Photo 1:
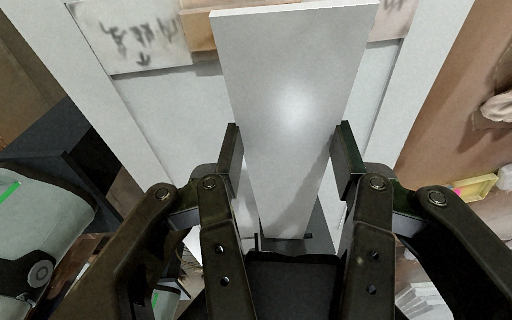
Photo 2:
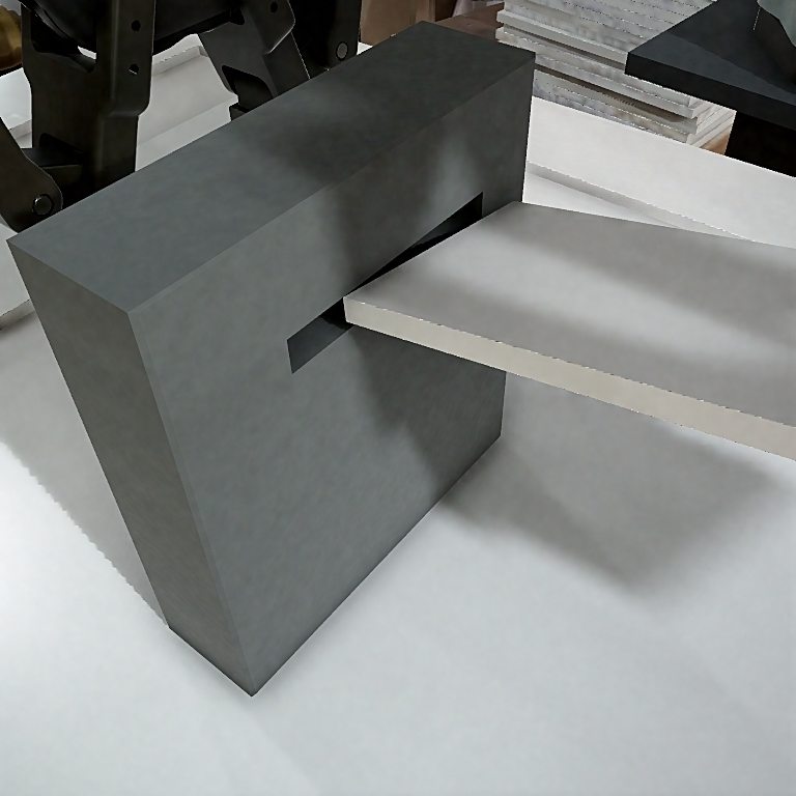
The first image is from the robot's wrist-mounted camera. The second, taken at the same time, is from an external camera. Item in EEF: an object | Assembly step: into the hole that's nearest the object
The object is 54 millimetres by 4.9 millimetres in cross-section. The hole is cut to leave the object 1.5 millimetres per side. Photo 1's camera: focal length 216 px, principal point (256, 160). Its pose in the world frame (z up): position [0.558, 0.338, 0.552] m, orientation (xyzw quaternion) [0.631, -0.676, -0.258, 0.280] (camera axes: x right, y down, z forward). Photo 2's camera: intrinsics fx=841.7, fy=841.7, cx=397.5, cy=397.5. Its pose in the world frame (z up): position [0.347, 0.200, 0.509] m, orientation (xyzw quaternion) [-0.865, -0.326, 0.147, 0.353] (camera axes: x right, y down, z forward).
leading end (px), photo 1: (283, 236)
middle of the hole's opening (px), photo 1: (292, 237)
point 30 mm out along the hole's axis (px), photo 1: (292, 227)
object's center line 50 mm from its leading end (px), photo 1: (283, 226)
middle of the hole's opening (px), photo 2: (395, 275)
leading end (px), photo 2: (437, 255)
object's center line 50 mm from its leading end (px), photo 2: (684, 311)
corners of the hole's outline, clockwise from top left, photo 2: (286, 340), (482, 191), (481, 224), (292, 374)
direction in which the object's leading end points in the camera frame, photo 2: [-0.77, -0.28, 0.58]
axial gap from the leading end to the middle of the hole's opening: 1.0 mm
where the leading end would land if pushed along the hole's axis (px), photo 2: (433, 253)
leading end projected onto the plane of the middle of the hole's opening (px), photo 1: (283, 237)
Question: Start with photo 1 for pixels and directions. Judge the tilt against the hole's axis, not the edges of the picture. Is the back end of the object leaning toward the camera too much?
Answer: Yes
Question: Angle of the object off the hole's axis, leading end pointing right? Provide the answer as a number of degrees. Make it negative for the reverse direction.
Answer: -1
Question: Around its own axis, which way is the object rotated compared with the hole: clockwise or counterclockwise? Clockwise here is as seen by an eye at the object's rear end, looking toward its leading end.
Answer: clockwise
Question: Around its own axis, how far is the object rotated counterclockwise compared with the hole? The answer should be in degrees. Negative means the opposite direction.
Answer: -8
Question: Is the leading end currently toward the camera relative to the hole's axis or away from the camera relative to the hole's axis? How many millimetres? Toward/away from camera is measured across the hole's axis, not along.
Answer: 0.0 mm
